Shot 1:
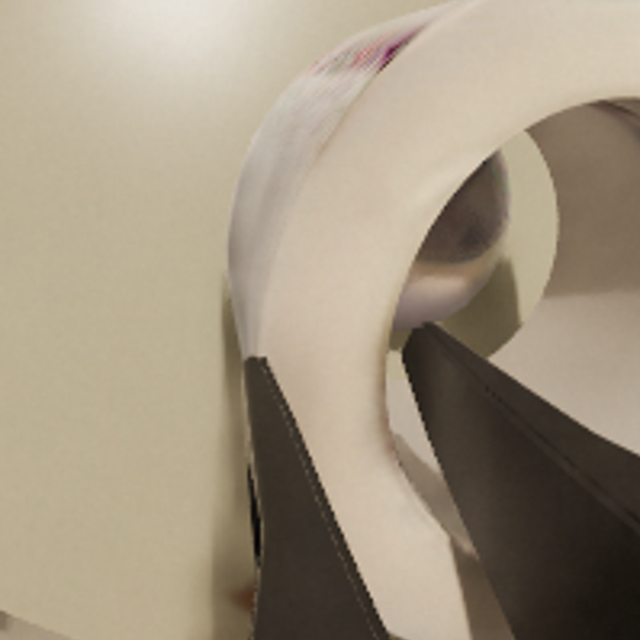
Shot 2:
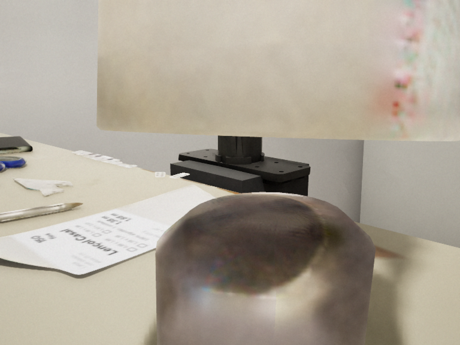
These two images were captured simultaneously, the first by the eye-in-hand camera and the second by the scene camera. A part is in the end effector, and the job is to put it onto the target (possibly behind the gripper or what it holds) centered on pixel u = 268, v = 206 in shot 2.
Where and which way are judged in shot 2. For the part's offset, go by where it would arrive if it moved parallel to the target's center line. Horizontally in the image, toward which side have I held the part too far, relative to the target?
The right.
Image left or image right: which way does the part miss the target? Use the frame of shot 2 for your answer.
Image right
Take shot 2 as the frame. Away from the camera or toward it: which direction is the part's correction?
Toward the camera.
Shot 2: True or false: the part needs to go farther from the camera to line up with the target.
False
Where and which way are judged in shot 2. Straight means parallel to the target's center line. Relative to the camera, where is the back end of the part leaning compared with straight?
Away from the camera
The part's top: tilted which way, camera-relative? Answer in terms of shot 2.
Away from the camera.
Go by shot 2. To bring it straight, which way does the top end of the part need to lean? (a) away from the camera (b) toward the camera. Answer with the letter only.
b
